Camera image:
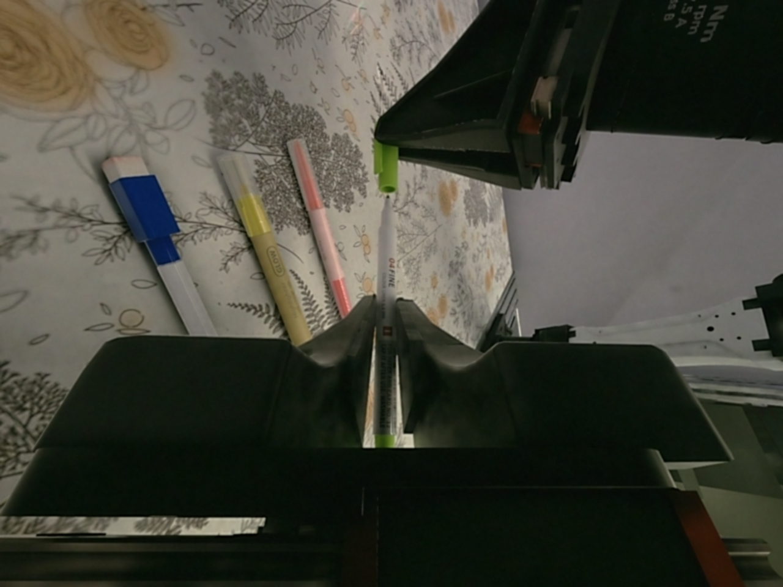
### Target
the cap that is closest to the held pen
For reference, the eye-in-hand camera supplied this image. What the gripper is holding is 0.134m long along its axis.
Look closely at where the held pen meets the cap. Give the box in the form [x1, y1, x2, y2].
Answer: [330, 160, 430, 260]
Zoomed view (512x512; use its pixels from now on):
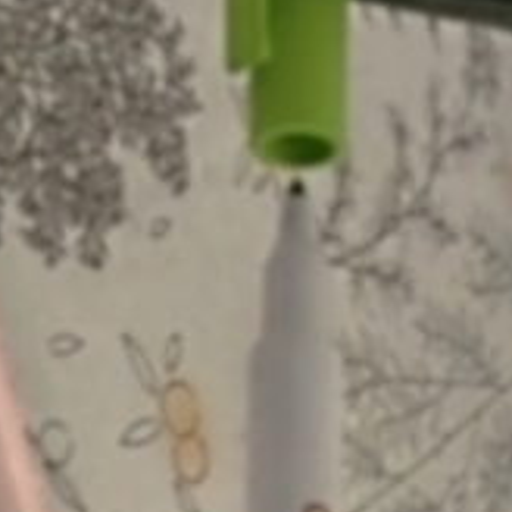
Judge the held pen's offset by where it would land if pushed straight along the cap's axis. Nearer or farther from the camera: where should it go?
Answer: farther
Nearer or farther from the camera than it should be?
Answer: nearer
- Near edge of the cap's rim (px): (298,132)
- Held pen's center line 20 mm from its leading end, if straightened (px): (295,352)
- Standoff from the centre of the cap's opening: 0.004 m
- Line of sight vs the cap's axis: 65.8°
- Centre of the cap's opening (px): (297,148)
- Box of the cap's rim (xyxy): [261, 132, 334, 164]
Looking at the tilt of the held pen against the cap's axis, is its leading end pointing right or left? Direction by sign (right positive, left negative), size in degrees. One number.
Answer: 0.3
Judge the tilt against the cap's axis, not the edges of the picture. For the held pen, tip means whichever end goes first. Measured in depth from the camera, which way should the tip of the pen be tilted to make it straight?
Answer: Toward the camera
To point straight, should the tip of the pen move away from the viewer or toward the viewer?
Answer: toward
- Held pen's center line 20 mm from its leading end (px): (295,329)
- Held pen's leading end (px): (297,178)
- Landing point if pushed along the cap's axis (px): (297,141)
